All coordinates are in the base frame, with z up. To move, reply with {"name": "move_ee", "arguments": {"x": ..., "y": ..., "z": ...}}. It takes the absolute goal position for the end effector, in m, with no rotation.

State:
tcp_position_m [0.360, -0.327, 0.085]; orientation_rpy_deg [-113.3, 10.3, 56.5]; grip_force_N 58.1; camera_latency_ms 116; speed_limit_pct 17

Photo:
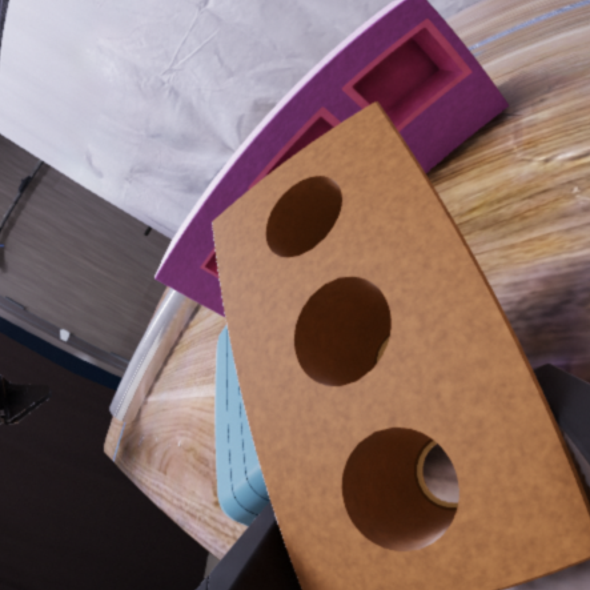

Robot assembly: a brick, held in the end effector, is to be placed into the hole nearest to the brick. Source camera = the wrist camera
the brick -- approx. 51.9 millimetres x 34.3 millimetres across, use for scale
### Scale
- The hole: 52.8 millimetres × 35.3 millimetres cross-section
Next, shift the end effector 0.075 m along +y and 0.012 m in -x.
{"name": "move_ee", "arguments": {"x": 0.348, "y": -0.252, "z": 0.085}}
